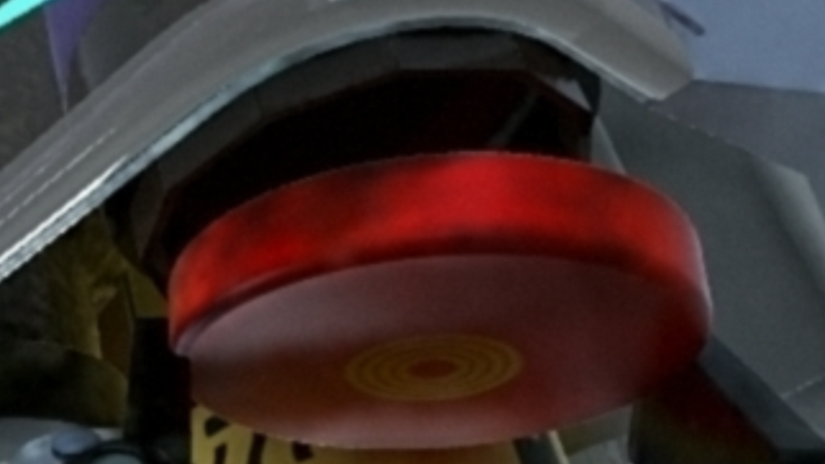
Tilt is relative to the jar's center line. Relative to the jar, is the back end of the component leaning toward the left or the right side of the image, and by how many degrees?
Toward the left side, 12 degrees
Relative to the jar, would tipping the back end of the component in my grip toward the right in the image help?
Yes
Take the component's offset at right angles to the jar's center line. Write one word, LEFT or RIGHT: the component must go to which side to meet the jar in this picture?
LEFT
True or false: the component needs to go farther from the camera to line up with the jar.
False
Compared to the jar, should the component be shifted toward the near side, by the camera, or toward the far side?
Toward the near side, 6.9 mm.
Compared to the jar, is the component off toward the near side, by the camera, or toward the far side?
Toward the far side, 6.9 mm.
